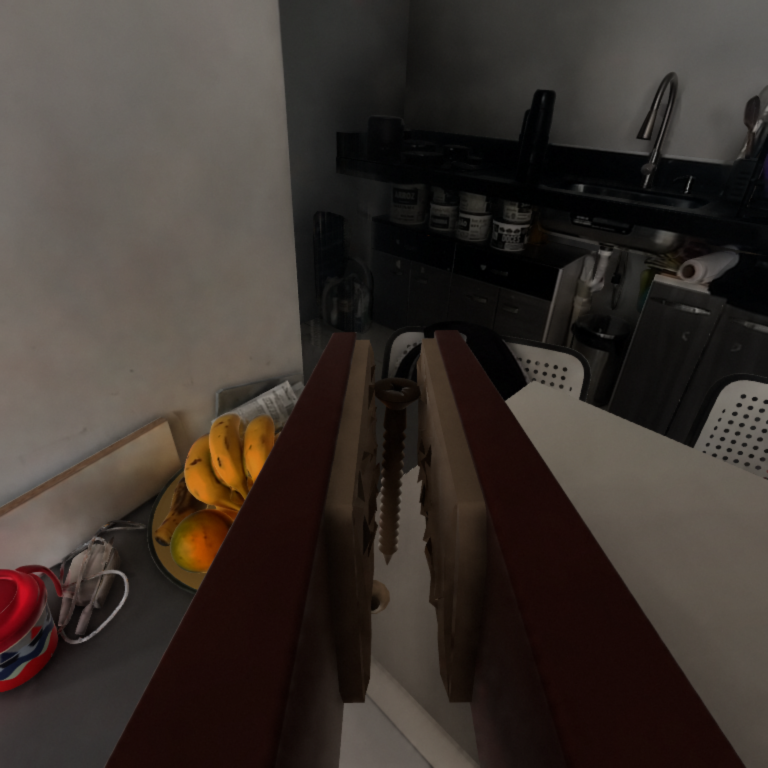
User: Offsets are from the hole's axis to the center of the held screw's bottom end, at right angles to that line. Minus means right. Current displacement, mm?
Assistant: -2.7 mm
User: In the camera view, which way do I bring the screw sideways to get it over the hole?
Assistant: To the left
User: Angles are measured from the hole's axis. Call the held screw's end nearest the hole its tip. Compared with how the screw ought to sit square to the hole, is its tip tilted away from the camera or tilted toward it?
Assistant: Toward it
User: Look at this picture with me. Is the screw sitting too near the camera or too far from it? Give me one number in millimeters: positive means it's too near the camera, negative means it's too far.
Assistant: +3.6 mm
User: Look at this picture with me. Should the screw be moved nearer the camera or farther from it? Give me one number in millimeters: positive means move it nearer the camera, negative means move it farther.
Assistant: -3.6 mm
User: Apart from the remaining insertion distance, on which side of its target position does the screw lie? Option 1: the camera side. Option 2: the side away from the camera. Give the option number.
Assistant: 1
